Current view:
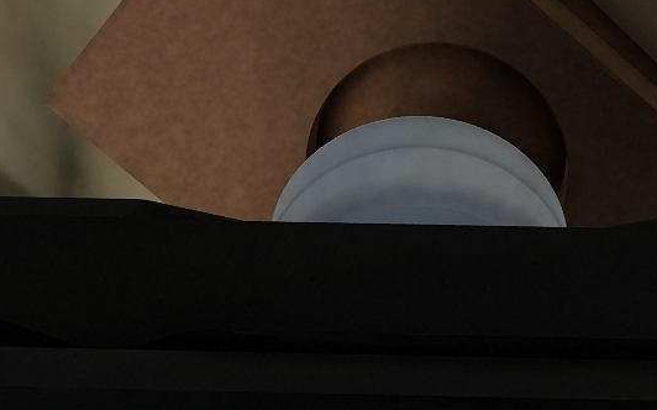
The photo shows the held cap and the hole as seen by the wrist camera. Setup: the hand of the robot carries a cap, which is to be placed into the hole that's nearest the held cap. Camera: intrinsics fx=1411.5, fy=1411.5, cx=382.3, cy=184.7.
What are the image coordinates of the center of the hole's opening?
[435, 171]
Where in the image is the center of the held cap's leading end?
[418, 250]
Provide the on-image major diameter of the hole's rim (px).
263 px
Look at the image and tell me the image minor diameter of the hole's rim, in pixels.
250 px
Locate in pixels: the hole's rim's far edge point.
[405, 290]
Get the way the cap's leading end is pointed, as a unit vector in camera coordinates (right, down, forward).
[0.02, -0.45, 0.89]
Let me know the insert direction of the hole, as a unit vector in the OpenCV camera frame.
[0.11, -0.29, 0.95]
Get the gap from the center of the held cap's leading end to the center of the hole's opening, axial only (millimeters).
38 mm
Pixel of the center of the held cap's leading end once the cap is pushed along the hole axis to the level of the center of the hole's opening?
[437, 173]
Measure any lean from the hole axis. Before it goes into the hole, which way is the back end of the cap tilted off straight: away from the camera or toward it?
The back end is tilted 9° away from the camera.
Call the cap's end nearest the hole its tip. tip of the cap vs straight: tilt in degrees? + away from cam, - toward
-9°
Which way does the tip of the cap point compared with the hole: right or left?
Left
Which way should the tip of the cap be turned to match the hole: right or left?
Right
